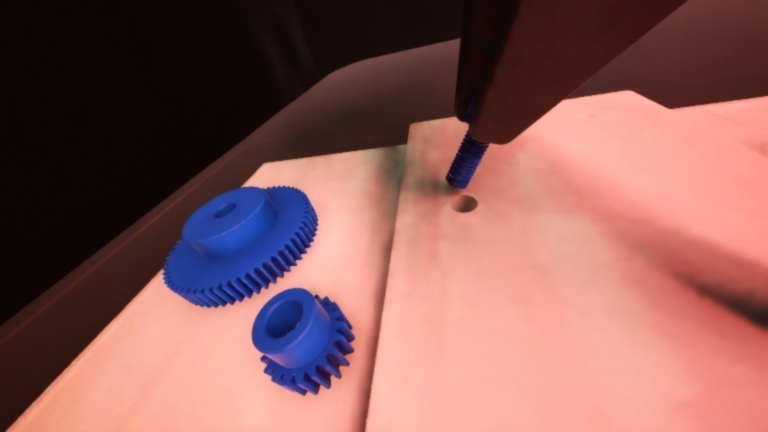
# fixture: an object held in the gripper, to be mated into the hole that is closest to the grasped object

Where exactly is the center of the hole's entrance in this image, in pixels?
[463, 203]
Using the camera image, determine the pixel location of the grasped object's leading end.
[455, 182]
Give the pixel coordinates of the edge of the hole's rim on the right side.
[477, 203]
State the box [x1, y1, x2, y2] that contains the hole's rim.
[449, 195, 477, 212]
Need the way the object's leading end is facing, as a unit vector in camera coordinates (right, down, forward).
[-0.22, 0.74, 0.63]
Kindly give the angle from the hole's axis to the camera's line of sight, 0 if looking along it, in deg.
50 degrees
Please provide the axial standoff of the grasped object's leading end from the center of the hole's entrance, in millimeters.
3.6 mm
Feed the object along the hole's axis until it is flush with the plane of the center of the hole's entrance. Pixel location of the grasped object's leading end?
[455, 190]
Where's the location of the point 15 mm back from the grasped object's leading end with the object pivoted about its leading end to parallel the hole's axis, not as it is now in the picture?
[455, 142]
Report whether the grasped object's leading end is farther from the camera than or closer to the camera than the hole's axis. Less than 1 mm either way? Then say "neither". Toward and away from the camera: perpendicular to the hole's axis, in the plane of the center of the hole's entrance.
farther
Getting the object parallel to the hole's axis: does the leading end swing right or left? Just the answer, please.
right
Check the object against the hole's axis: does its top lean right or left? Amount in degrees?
right, 24 degrees
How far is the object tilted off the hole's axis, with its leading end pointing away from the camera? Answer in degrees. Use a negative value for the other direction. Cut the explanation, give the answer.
-8
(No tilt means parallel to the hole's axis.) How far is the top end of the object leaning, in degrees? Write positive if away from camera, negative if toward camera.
+8°
